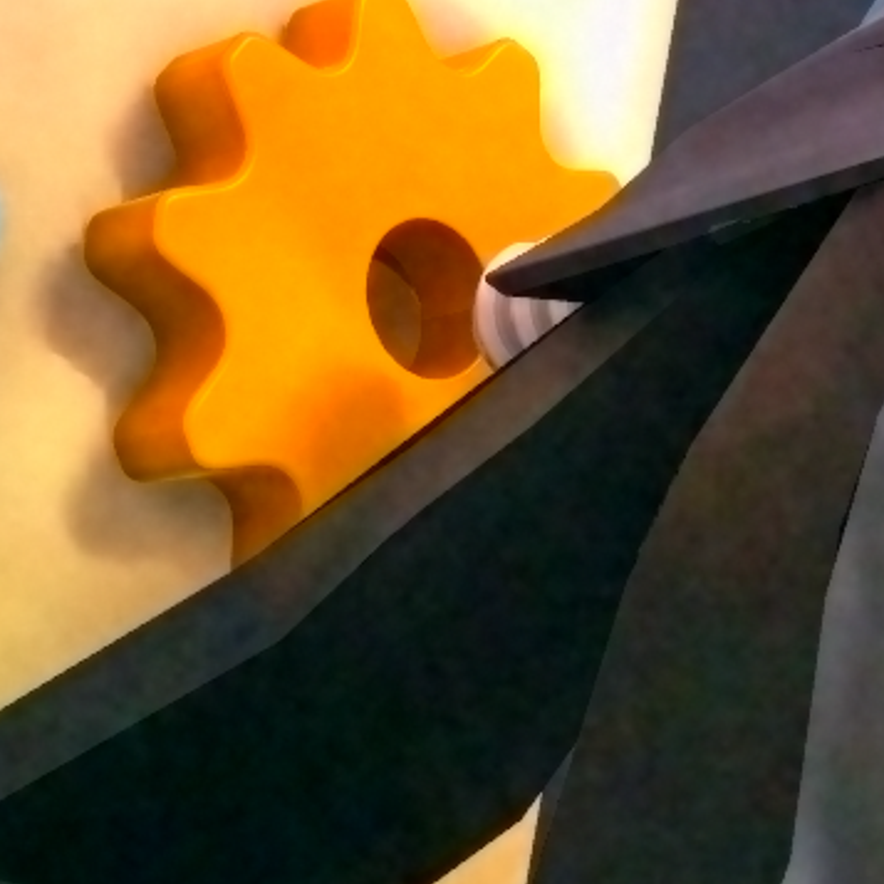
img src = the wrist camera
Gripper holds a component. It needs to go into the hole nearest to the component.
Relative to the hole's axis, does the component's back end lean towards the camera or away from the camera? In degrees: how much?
1.7° towards
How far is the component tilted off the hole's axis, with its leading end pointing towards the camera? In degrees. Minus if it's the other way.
-1.7
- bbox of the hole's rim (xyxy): [367, 219, 491, 379]
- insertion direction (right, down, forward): [-0.79, 0.18, 0.59]
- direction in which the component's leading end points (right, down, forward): [-0.77, 0.16, 0.62]
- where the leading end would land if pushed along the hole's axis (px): (414, 334)
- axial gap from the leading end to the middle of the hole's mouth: 12.2 mm
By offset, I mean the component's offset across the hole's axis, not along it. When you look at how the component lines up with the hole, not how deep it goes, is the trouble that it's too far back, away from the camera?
No
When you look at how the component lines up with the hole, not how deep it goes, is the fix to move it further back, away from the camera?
Yes
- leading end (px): (517, 311)
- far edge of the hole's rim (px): (489, 285)
